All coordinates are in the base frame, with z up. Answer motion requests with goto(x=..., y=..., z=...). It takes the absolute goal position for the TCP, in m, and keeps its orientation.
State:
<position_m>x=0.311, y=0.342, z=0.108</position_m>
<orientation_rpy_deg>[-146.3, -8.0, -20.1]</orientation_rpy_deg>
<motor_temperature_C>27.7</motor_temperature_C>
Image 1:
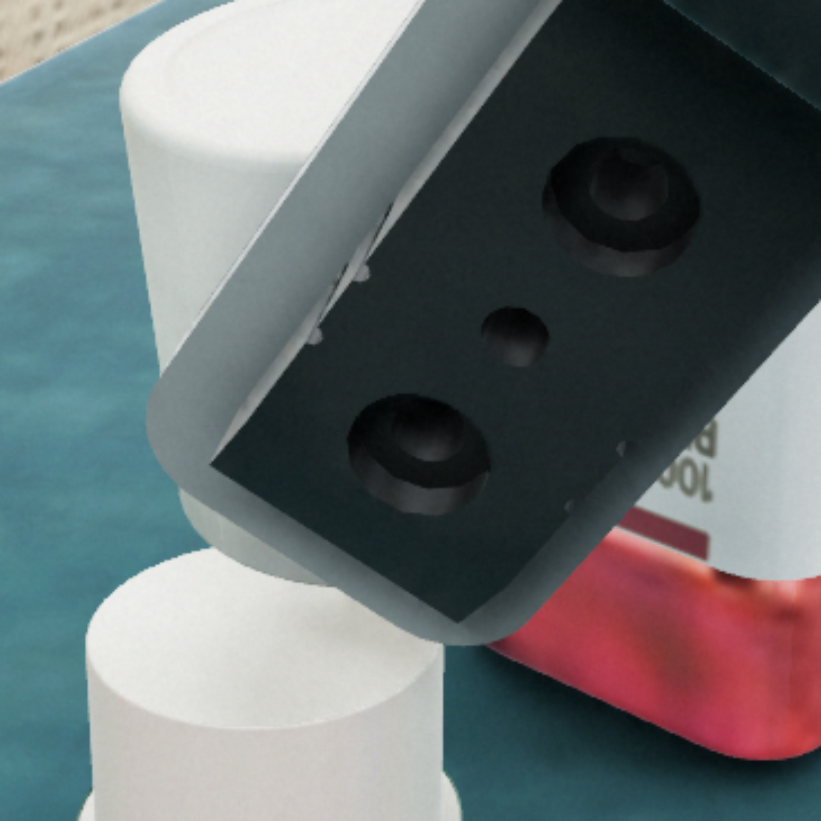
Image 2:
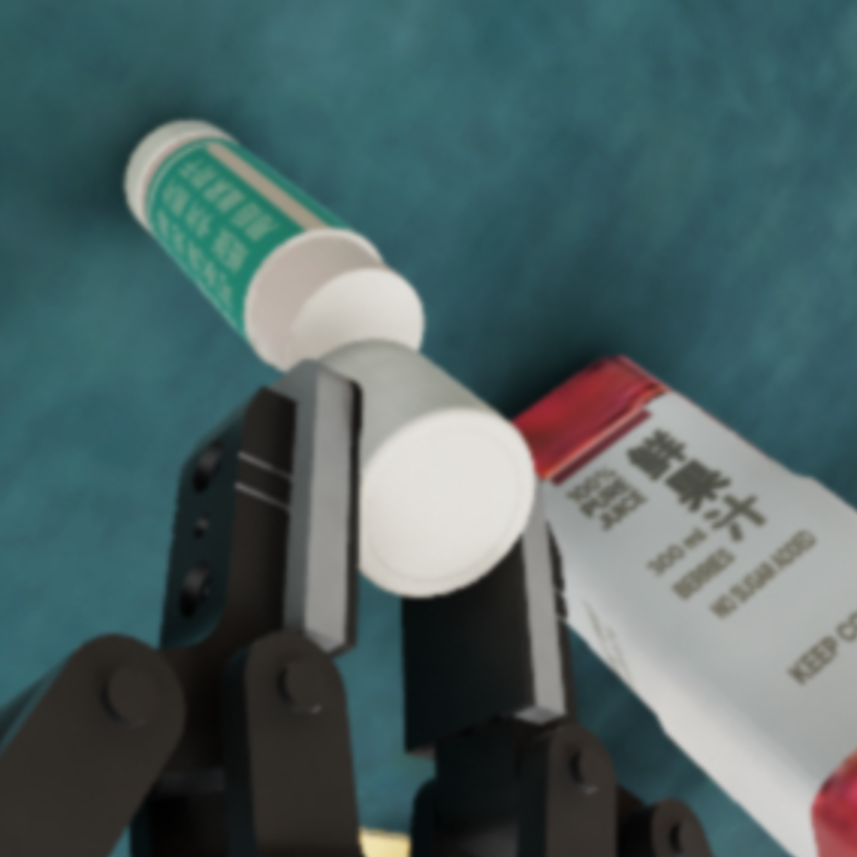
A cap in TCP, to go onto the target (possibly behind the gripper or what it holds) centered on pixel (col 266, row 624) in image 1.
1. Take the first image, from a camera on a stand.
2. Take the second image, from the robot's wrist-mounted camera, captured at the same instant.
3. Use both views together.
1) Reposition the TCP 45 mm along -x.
goto(x=0.266, y=0.342, z=0.108)
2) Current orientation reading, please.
[-146.3, -8.0, -20.1]
